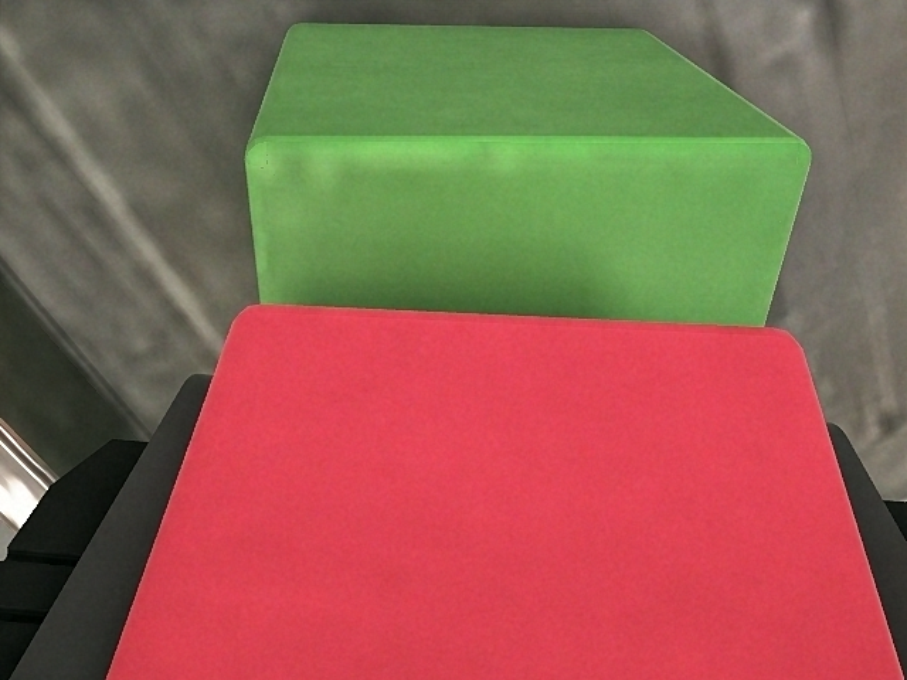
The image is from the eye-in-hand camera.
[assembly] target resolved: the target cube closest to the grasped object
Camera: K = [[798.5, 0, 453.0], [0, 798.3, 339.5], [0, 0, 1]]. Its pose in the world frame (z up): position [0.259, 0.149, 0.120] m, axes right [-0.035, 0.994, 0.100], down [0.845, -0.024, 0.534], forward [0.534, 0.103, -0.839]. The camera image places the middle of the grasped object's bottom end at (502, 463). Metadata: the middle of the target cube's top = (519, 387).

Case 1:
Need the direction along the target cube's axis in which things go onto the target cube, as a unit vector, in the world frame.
[0.00, 0.00, -1.00]

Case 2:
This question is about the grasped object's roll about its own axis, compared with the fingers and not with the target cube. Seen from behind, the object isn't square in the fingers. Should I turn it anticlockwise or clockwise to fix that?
clockwise

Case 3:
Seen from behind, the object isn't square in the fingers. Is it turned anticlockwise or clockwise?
anticlockwise

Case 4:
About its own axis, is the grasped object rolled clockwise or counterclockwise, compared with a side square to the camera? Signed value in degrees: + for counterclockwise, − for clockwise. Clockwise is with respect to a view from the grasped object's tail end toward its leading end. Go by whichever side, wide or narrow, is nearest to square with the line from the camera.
-1

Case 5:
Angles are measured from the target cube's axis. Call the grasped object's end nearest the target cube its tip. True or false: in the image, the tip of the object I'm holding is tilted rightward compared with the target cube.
True

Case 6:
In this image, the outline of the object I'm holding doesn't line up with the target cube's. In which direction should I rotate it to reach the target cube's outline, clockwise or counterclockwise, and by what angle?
Clockwise, 2°.

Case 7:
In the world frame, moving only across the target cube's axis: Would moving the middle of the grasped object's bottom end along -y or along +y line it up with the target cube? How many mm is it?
5 mm +y

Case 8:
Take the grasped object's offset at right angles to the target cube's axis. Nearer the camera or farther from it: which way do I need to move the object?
Farther from it.

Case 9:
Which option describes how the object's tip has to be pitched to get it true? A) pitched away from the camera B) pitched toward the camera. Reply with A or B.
A

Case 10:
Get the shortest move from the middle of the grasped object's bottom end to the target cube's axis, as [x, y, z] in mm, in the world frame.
[5.3, 4.8, 0.0]

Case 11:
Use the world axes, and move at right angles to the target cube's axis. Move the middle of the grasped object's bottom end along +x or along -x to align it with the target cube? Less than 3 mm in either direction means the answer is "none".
+x

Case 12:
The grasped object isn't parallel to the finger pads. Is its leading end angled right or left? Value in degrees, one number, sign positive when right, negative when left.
0

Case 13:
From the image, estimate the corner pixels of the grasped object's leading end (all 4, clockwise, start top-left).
(234, 290), (803, 316), (682, 580), (309, 557)

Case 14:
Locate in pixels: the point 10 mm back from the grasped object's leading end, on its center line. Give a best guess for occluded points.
(498, 582)

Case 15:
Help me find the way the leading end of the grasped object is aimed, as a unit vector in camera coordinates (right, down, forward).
[0.07, -0.73, 0.68]

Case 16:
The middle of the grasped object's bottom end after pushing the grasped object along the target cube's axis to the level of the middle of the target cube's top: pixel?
(475, 344)
